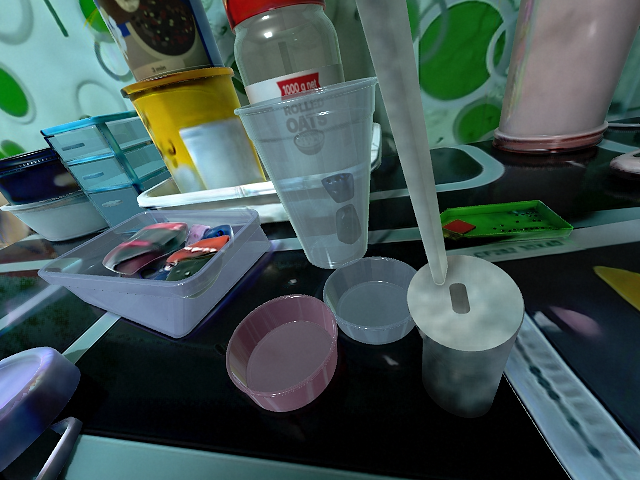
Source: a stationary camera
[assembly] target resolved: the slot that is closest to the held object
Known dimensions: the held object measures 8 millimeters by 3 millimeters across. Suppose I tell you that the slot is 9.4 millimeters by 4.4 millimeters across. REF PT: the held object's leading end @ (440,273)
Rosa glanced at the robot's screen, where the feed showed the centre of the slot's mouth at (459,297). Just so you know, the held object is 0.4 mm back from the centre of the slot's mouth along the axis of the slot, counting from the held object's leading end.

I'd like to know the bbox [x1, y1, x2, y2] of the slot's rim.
[449, 283, 470, 313]

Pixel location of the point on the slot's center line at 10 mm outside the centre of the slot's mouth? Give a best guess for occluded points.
(457,282)

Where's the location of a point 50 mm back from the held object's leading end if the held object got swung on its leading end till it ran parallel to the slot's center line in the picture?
(413,139)

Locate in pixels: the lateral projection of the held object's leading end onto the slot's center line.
(459,297)

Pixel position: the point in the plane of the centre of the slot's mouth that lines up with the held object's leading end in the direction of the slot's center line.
(441,274)

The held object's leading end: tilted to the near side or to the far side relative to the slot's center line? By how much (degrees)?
Far side, 2.8 degrees

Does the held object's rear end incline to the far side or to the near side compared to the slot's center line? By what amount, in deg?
Near side, 2.8 degrees

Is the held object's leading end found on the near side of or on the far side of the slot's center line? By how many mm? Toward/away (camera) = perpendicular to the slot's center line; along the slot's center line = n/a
Far side, 8.2 mm

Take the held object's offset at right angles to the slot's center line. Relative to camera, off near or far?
Far

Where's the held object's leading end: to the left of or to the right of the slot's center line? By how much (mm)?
Left, 3.8 mm

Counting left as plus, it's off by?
3.8 mm

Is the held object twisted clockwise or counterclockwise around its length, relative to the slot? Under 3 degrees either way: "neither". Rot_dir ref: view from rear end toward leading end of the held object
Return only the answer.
Clockwise

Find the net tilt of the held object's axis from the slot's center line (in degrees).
2.8 degrees
